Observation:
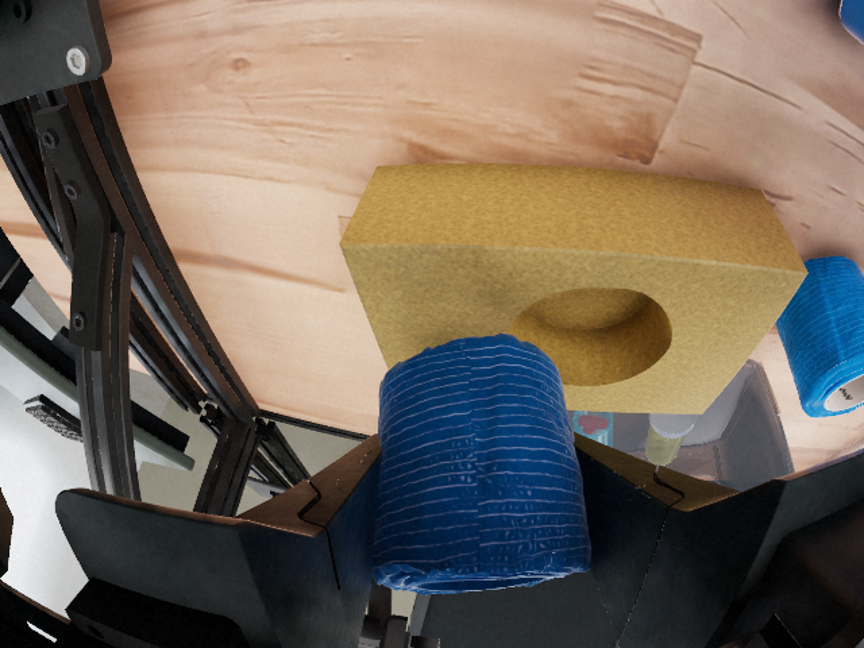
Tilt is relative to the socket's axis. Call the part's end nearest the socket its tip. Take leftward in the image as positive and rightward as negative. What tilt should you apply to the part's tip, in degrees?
-11°
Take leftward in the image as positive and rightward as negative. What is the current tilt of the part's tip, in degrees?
11°
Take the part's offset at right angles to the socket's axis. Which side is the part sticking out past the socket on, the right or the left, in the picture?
left
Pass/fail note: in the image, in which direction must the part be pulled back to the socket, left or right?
Right
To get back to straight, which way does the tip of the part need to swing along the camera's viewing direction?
Toward the camera
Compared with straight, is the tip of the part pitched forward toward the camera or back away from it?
The tip is pitched back away from the camera.
